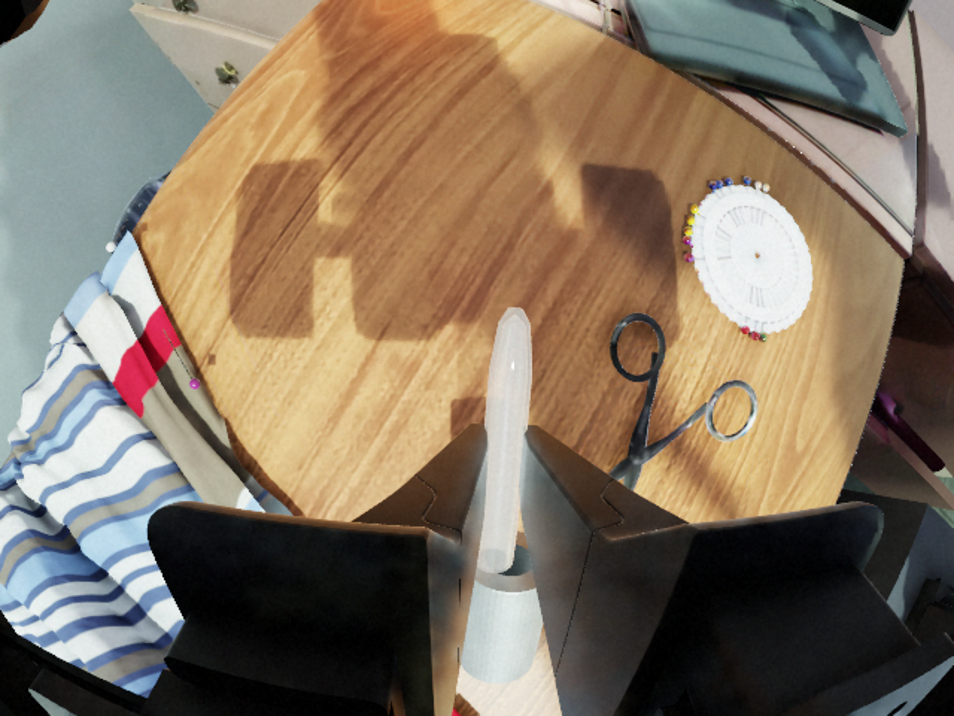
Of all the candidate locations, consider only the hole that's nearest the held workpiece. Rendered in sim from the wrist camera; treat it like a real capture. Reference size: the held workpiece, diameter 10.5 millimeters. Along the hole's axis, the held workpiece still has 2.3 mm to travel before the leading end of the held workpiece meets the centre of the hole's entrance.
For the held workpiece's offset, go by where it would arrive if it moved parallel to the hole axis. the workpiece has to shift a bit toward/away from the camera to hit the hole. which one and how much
away, 3.3 mm
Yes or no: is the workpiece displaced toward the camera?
Yes
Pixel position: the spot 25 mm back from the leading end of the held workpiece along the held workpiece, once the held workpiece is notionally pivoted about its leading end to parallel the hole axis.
[500, 484]
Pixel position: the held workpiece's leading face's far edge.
[495, 546]
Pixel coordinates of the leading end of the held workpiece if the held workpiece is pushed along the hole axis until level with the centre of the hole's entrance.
[492, 565]
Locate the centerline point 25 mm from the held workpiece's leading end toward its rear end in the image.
[500, 485]
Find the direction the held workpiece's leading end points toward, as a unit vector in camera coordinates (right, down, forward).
[-0.05, 0.94, 0.34]
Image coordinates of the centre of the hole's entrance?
[509, 559]
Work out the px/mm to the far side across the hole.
2.4
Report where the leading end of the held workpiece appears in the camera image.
[493, 559]
